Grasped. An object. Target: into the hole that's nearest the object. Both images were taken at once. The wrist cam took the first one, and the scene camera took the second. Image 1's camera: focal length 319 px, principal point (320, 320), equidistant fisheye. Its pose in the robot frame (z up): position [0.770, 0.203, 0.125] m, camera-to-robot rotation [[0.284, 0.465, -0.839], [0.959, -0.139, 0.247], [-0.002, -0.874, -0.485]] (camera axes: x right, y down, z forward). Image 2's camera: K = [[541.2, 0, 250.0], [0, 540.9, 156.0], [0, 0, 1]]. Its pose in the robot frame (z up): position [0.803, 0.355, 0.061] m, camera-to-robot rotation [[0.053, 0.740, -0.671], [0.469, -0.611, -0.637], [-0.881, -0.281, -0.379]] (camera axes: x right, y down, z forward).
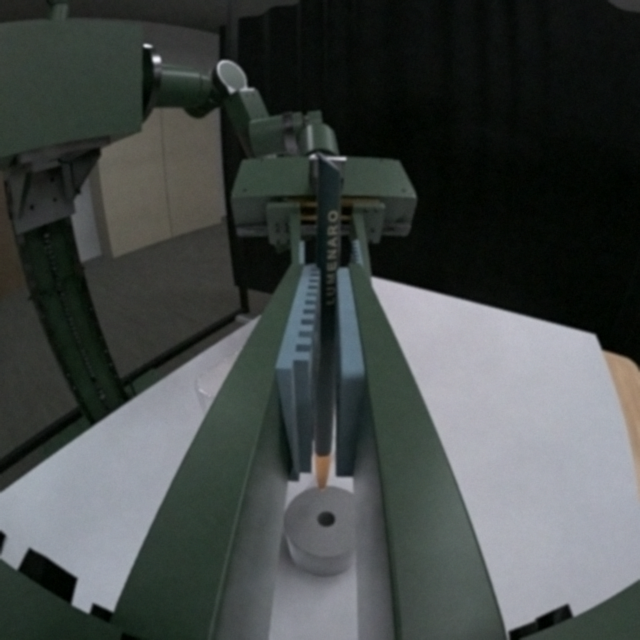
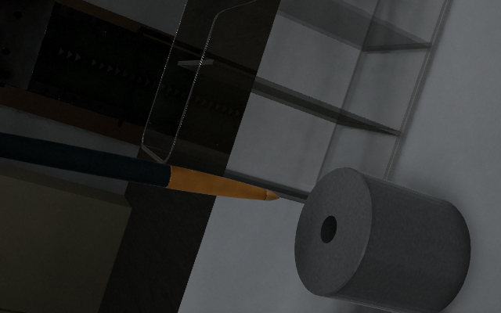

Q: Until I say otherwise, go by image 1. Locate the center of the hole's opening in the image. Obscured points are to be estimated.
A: (326, 519)

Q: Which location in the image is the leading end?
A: (321, 491)

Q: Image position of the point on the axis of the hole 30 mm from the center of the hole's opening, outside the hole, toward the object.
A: (327, 493)

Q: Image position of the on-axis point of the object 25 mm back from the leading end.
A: (322, 469)

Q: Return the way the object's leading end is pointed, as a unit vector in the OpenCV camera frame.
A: [-0.01, 0.82, 0.57]

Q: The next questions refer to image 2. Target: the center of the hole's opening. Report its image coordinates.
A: (328, 229)

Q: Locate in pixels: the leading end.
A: (280, 197)

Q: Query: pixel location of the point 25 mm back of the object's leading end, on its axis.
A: (215, 185)

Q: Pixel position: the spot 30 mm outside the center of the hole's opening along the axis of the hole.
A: (254, 208)

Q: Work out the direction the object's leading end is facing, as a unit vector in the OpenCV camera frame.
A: [0.88, 0.20, 0.43]

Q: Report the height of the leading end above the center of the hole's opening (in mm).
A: 19

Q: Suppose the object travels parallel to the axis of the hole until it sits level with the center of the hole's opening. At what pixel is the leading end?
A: (325, 210)

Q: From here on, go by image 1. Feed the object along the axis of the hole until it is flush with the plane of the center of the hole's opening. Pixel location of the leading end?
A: (321, 507)

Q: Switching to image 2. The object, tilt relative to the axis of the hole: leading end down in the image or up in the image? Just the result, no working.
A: up

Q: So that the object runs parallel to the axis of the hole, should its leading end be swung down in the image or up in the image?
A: down

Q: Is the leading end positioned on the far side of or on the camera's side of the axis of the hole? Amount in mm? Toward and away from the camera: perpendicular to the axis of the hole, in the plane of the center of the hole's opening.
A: 6 mm to the far side

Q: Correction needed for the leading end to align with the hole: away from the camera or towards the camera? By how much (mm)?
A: 6 mm towards

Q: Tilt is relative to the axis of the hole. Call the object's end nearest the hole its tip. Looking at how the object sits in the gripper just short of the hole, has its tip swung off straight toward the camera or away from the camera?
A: Its tip has swung 3.0° away from the camera.

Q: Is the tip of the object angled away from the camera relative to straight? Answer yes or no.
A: yes

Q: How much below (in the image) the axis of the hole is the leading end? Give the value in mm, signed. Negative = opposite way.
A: -6
